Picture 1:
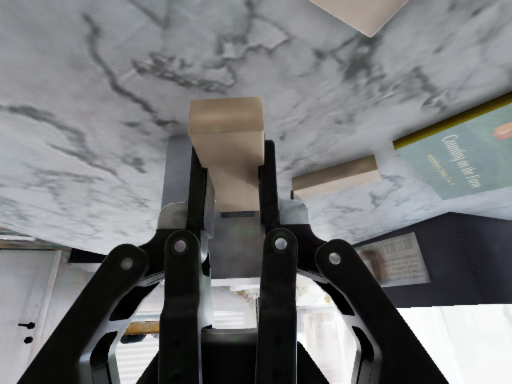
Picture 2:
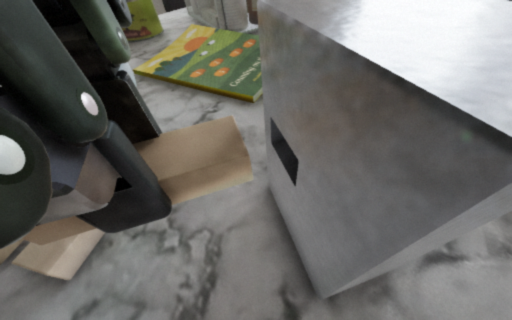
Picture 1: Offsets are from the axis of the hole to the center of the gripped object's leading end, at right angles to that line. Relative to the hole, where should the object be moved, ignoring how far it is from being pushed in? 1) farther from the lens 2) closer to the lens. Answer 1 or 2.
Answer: 1
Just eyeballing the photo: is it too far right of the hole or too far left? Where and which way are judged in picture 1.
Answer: It's too far right.
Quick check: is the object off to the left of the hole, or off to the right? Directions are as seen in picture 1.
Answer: It's off to the right.
